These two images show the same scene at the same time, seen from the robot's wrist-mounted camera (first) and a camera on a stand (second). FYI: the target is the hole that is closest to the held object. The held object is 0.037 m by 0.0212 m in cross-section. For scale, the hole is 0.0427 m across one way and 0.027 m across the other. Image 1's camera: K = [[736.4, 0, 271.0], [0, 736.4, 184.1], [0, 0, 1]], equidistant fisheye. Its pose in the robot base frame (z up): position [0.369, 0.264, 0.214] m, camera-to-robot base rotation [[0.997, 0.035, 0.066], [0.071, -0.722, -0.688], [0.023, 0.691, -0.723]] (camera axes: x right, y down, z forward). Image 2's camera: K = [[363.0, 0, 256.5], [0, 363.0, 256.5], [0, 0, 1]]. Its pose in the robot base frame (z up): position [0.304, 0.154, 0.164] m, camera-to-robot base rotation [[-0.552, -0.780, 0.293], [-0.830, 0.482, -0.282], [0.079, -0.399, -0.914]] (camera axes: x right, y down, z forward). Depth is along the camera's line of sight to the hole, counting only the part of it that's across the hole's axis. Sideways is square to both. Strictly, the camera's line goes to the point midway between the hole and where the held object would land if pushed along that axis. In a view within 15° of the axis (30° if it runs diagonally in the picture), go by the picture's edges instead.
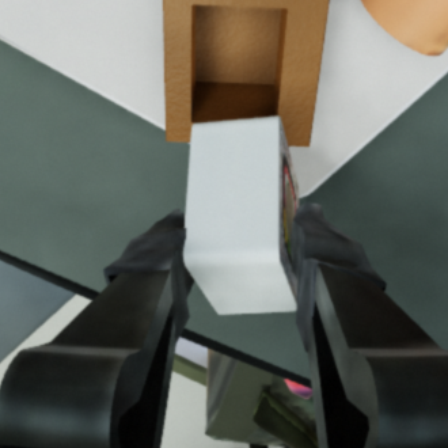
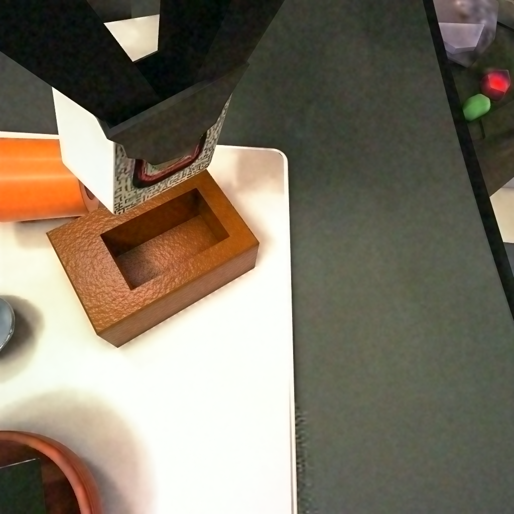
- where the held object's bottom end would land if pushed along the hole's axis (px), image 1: (249, 70)
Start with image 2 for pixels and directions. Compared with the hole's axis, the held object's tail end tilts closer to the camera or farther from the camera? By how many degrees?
farther, 3.2°
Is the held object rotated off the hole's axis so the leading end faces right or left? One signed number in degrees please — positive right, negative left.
-16.8
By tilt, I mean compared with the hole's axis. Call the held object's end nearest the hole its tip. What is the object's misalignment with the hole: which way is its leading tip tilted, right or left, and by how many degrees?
Left, 16.8 degrees
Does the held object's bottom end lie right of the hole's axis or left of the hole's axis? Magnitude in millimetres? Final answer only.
left, 0.3 mm
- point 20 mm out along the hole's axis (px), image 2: (157, 209)
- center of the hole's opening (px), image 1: (236, 68)
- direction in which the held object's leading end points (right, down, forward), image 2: [-0.32, 0.52, 0.79]
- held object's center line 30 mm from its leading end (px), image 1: (246, 262)
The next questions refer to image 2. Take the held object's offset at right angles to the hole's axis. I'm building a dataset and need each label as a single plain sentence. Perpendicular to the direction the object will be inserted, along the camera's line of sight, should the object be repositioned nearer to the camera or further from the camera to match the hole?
It should be repositioned nearer to the camera.
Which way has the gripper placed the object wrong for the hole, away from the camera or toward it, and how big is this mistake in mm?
Away from the camera, 3.8 mm.
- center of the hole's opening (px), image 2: (165, 235)
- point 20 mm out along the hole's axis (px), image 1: (235, 109)
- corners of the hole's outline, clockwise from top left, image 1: (191, 4), (287, 8), (276, 126), (190, 122)
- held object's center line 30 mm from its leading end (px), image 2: (151, 77)
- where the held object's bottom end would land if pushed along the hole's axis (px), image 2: (162, 227)
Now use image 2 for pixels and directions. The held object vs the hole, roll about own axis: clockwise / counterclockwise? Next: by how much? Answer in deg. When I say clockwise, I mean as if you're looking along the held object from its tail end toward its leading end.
counterclockwise, 13.4°
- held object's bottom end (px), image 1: (249, 154)
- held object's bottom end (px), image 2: (142, 168)
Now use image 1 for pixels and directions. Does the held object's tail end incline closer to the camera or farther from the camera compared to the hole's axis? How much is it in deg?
farther, 17.0°
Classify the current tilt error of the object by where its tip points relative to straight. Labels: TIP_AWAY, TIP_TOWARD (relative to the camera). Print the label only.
TIP_TOWARD
